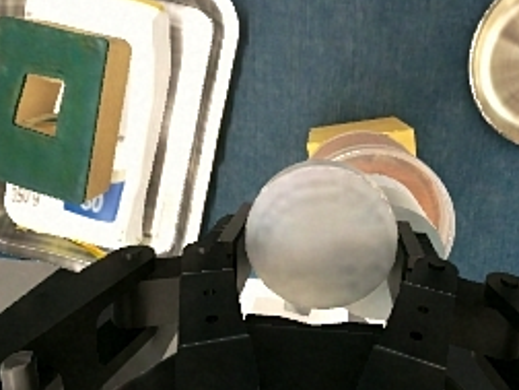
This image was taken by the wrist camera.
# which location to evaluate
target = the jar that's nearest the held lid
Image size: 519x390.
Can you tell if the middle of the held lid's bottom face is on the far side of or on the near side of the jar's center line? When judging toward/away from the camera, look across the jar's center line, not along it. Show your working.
Leading end at (321, 229), jar at (383, 264)
Gap along the axis ≈ 4.4 mm
Pushed straight on, it lands at (321, 224)
Its miss has a component of 49.7 px to the near side
Scale that way ≈ 2.46 px/mm
Offset = 49.7 / 2.46 = 20.2 mm
So: near side

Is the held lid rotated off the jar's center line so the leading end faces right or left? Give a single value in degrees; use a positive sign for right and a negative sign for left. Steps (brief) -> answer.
Leading end at (321, 229)
10 mm back along its center line: (321, 241)
If it were straight, that would be at (321, 241)
The difference has a component of 0.7 px left
At about 2.96 px/mm, that's 0.7 / 2.96 = 0.2 mm
Its tail end leans asin(0.2 / 10) = 1° that way, so its leading end points right
So: 1
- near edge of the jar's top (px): (373, 205)
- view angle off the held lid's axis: 23 degrees
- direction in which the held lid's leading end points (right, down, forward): [0.03, -0.20, 0.98]
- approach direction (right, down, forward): [0.00, -0.21, 0.98]
